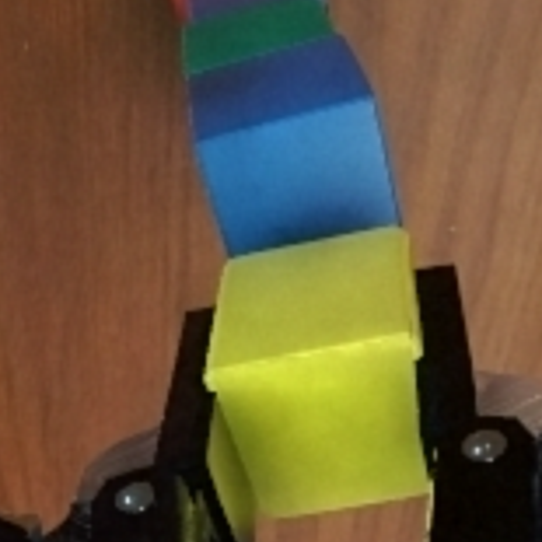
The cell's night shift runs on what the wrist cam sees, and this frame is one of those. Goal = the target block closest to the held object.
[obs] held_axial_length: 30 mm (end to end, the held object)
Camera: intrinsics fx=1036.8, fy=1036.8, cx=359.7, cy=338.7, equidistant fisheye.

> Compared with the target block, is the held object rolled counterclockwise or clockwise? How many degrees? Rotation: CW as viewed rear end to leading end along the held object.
1° counterclockwise
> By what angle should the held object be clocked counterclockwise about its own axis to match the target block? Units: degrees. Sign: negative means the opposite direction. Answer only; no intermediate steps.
-1
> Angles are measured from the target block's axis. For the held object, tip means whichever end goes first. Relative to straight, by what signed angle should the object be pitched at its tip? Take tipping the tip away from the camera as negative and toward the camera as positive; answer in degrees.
+3°
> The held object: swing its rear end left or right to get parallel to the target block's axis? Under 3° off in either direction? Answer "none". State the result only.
Right
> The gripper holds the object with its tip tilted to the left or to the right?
The tip is tilted to the right.
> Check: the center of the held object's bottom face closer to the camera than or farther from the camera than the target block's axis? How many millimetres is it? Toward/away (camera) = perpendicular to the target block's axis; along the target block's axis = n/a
0.6 mm farther
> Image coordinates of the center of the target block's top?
(325, 278)
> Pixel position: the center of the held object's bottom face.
(335, 313)
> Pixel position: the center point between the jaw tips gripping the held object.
(334, 334)
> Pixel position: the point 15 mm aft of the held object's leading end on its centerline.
(334, 371)
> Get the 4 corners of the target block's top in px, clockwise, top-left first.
(189, 145), (375, 93), (437, 387), (285, 431)
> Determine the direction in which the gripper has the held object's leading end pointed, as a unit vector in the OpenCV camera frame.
[-0.01, -0.58, 0.81]
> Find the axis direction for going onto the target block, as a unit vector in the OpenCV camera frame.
[-0.19, -0.58, 0.79]
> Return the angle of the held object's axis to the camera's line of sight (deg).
34
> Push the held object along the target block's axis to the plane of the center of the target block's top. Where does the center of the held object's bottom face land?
(325, 281)
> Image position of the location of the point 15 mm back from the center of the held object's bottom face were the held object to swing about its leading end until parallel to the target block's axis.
(352, 370)
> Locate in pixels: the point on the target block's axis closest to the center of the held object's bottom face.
(335, 310)
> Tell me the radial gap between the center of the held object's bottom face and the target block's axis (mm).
0.6
